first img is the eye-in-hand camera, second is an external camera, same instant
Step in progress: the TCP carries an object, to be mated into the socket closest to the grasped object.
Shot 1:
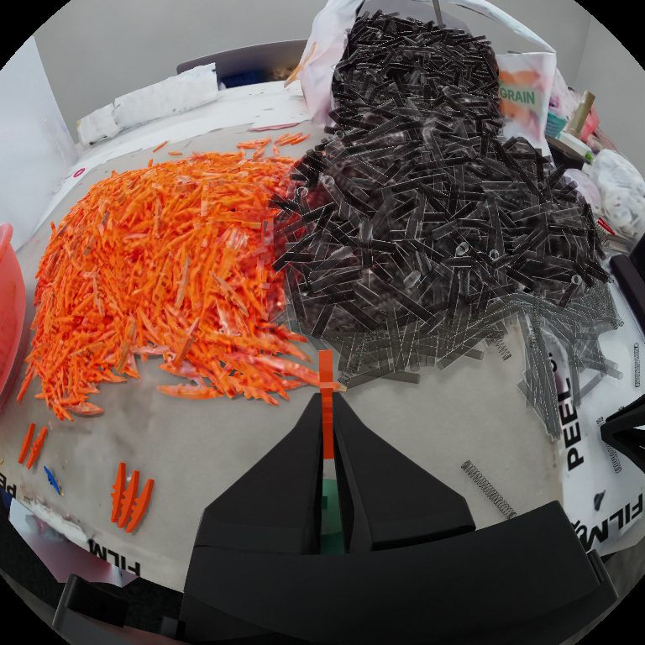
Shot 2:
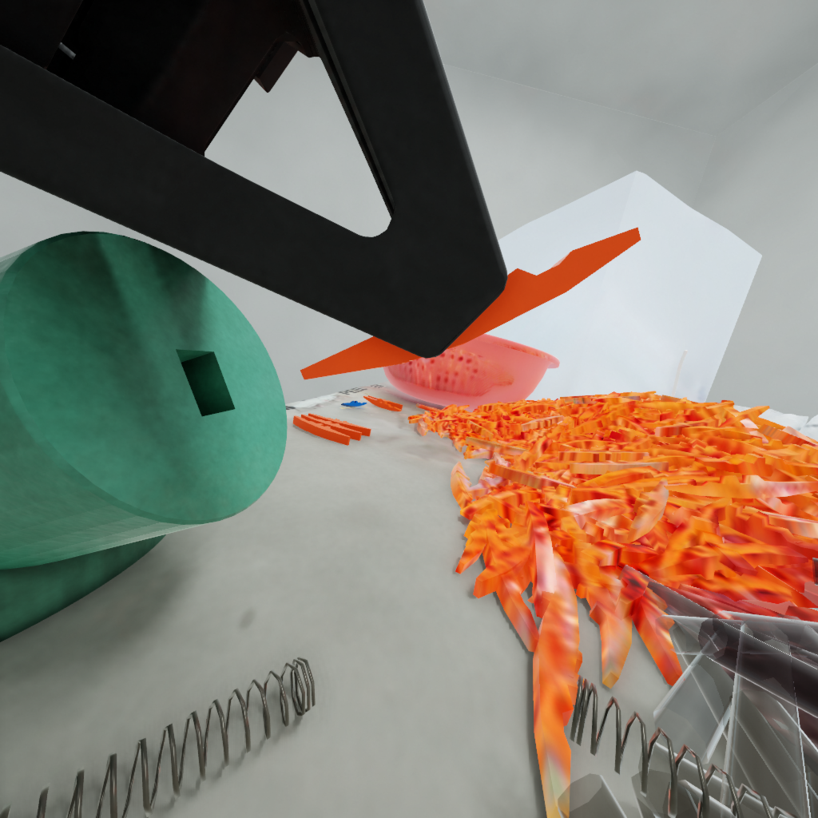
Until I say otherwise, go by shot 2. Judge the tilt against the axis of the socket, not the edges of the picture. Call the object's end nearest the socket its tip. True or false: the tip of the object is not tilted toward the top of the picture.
True
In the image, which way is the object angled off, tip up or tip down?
Tip down
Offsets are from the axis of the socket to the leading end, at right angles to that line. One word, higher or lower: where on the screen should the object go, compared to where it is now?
higher
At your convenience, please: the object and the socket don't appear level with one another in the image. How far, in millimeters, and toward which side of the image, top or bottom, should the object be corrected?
Toward the top, 4 mm
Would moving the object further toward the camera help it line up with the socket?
No
